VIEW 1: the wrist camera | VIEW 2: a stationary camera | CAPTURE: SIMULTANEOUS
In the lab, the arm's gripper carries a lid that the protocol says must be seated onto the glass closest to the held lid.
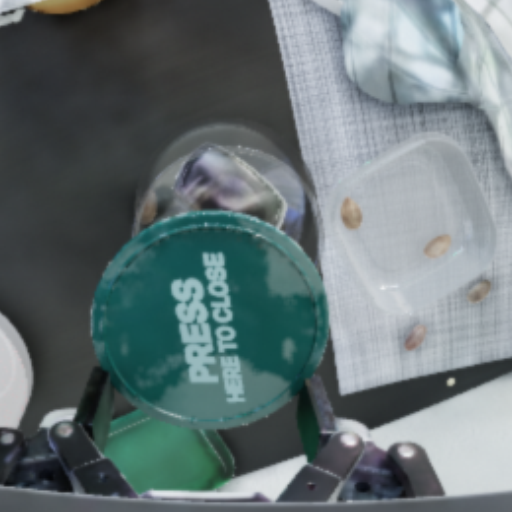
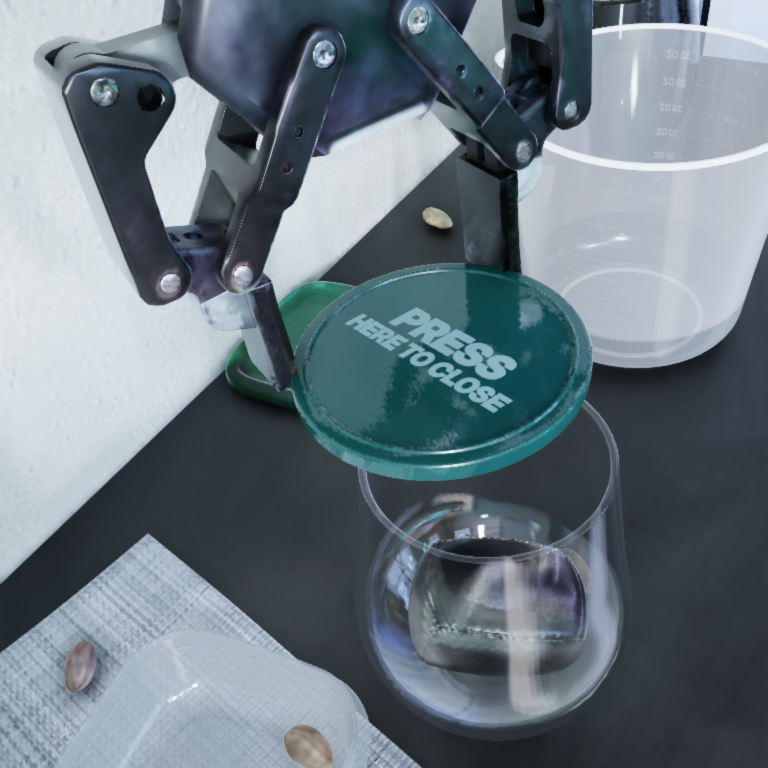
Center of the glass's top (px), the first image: [228, 243]
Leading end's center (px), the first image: [209, 326]
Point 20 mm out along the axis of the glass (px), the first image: [230, 258]
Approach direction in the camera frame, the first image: [0.00, -0.43, 0.90]
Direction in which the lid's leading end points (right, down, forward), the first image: [-0.01, -0.44, 0.90]
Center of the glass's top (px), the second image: [486, 454]
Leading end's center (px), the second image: [439, 366]
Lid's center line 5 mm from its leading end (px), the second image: [438, 353]
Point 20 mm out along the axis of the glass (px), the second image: [484, 403]
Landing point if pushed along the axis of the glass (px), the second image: [441, 387]
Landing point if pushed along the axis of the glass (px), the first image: [210, 317]

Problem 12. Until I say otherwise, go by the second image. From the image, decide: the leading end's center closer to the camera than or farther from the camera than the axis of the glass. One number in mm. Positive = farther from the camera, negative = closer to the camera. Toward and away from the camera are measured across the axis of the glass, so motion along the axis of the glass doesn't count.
28.1

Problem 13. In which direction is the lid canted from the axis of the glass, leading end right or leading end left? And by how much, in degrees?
Right, 1°

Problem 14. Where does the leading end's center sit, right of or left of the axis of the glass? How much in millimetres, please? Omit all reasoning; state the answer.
Left, 11.7 mm

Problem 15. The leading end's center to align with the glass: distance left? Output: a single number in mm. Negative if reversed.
-11.7
